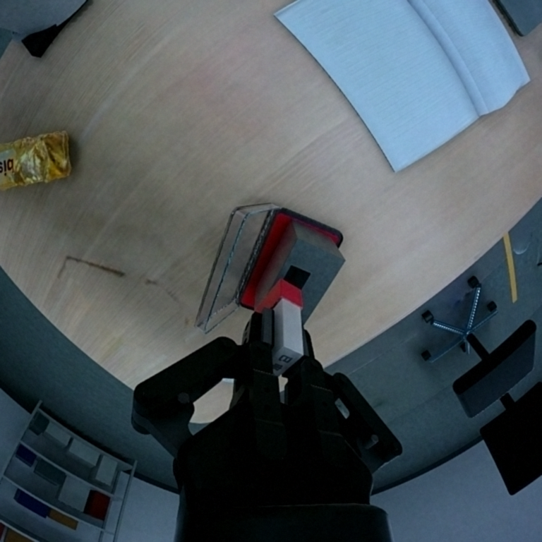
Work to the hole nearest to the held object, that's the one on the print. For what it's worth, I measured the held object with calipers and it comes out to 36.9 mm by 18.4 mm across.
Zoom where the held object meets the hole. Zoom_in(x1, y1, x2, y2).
zoom_in(170, 230, 340, 400)
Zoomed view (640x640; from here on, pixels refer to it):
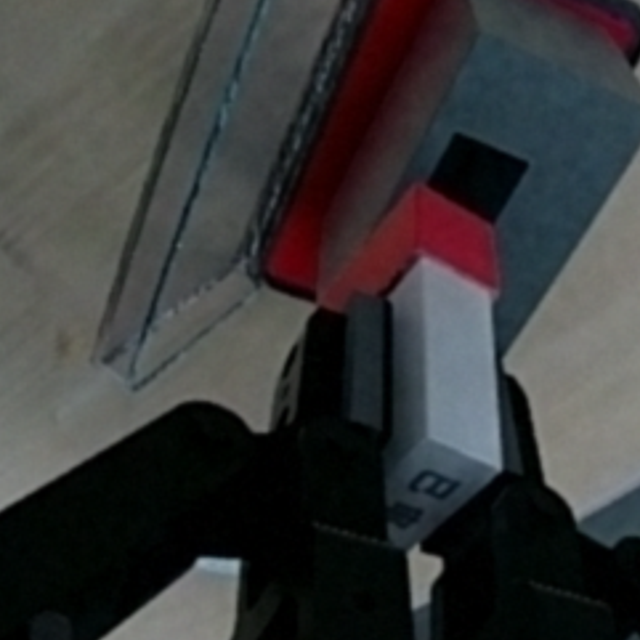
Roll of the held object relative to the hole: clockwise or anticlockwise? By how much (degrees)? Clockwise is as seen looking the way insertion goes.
8.4° clockwise
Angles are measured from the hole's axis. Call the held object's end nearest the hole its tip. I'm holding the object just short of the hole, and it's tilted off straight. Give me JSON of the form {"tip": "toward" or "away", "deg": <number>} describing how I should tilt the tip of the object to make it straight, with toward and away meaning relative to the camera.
{"tip": "away", "deg": 3.0}
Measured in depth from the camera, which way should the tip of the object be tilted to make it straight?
Away from the camera
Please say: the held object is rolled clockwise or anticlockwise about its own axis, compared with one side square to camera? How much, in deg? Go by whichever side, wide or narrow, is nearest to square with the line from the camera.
34.1° clockwise
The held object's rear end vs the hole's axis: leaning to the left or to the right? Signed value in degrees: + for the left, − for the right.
2.5
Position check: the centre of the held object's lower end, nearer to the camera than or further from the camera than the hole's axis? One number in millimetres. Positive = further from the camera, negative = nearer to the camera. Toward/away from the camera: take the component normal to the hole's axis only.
-9.2
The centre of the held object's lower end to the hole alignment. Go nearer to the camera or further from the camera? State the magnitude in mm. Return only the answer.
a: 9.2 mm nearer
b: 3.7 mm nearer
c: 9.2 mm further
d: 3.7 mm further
c
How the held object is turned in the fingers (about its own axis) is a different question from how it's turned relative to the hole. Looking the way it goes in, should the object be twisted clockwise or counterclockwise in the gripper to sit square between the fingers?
It should be twisted counterclockwise in the gripper.
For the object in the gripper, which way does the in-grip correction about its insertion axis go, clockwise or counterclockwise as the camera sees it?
counterclockwise
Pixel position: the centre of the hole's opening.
(455, 213)
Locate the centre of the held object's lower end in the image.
(401, 266)
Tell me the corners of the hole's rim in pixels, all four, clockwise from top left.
(455, 131), (530, 163), (455, 288), (383, 260)
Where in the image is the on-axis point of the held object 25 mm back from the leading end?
(401, 348)
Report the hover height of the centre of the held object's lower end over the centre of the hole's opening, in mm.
33.9
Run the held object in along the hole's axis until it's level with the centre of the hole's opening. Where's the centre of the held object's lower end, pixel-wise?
(396, 185)
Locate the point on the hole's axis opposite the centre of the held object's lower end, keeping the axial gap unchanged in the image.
(469, 295)
